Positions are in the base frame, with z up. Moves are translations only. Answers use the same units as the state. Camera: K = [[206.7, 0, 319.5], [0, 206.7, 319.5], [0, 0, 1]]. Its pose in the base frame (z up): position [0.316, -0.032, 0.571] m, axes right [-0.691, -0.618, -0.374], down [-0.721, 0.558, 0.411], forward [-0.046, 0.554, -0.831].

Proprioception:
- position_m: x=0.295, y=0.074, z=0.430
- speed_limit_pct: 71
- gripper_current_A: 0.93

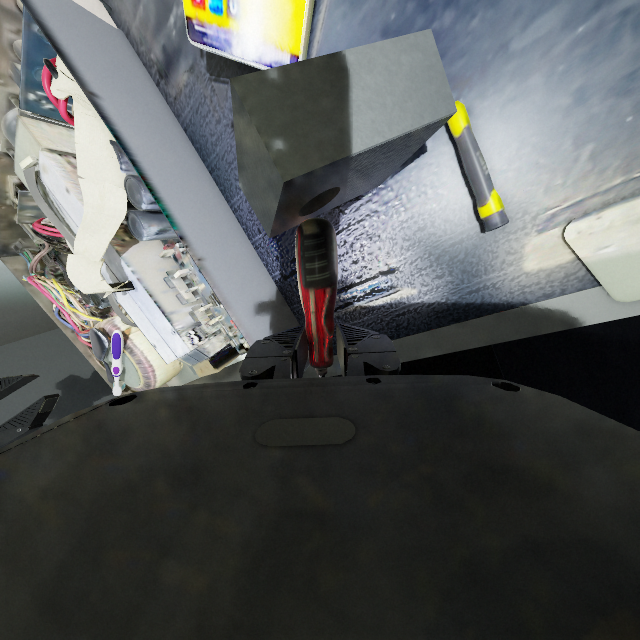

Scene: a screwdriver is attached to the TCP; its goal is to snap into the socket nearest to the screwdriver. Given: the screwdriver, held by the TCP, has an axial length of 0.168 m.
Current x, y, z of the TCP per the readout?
x=0.295, y=0.074, z=0.430
